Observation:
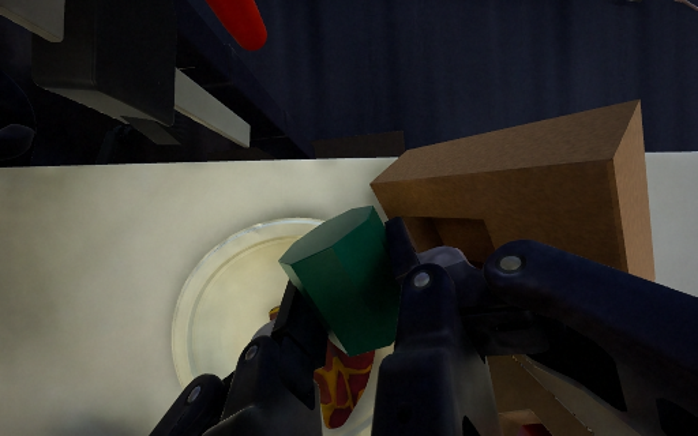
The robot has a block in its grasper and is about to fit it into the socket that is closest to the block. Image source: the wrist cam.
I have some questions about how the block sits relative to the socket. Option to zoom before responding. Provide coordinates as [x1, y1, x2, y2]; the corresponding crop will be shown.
[260, 80, 580, 400]
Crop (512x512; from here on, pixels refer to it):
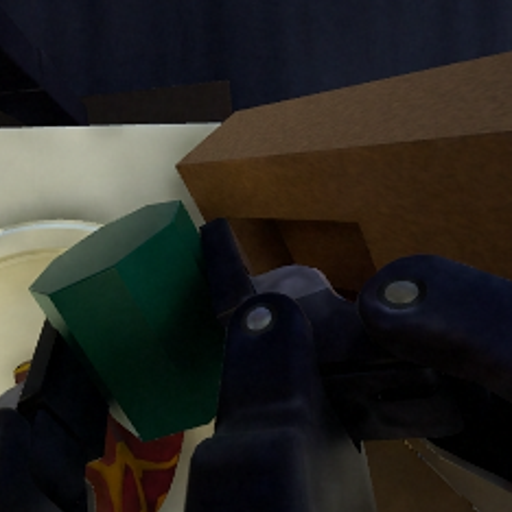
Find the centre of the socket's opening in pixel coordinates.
(309, 279)
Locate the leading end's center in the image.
(199, 267)
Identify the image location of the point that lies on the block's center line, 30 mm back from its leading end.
(111, 341)
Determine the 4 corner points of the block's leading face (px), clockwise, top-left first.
(145, 204), (184, 198), (257, 334), (211, 322)
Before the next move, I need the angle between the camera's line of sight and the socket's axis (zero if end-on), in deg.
56°
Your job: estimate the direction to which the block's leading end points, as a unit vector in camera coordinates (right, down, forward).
[0.73, -0.53, 0.43]
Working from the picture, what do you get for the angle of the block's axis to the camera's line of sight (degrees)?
62°
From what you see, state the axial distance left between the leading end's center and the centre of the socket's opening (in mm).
20 mm
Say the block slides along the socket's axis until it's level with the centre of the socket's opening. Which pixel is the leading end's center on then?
(242, 220)
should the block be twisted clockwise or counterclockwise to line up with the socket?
clockwise
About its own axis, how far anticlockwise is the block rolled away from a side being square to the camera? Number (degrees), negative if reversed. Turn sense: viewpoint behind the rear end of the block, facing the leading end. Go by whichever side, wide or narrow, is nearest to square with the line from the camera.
-24
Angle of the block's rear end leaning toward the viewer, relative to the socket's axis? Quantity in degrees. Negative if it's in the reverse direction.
+1
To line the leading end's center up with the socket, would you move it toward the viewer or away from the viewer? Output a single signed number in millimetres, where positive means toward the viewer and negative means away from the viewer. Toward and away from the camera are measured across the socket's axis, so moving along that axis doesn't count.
-3
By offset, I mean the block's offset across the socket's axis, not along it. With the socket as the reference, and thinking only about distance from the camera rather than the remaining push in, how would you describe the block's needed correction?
Further from the camera
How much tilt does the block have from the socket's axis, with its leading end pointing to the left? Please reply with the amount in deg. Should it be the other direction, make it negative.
-6
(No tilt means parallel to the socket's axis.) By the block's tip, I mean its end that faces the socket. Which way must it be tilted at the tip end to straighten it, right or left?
left
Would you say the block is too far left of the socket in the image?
Yes
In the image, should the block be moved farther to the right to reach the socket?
Yes
